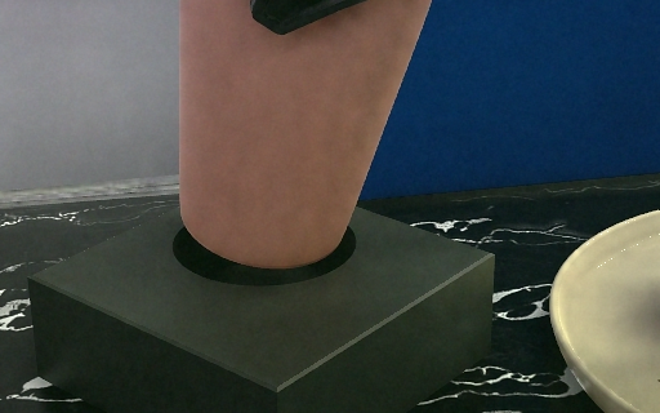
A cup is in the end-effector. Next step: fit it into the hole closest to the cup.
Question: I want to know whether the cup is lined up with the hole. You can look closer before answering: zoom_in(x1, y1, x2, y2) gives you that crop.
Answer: zoom_in(80, 0, 490, 410)
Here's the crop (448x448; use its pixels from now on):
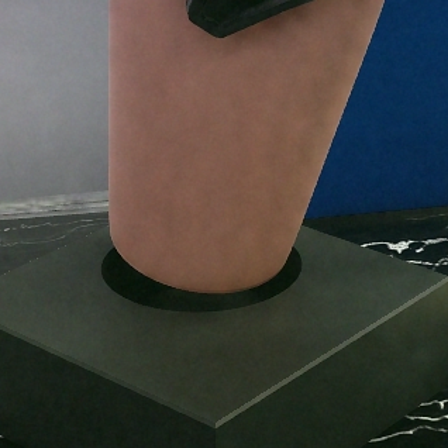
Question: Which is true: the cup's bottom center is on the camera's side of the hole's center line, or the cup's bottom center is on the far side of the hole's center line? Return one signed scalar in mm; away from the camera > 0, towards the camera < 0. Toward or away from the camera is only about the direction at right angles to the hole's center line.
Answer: 0
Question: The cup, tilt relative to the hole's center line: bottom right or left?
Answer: left
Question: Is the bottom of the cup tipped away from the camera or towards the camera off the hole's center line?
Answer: away
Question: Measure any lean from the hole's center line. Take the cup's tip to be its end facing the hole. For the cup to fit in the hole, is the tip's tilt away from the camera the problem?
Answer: Yes
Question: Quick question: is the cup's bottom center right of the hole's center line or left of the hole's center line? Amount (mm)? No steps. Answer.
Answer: 1 mm left
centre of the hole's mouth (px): (201, 264)
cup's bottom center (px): (199, 237)
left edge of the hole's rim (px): (101, 267)
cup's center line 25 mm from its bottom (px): (210, 176)
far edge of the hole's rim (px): (200, 221)
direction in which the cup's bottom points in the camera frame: [-0.18, 0.80, 0.58]
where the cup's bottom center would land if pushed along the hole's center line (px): (200, 264)
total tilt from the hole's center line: 15 deg
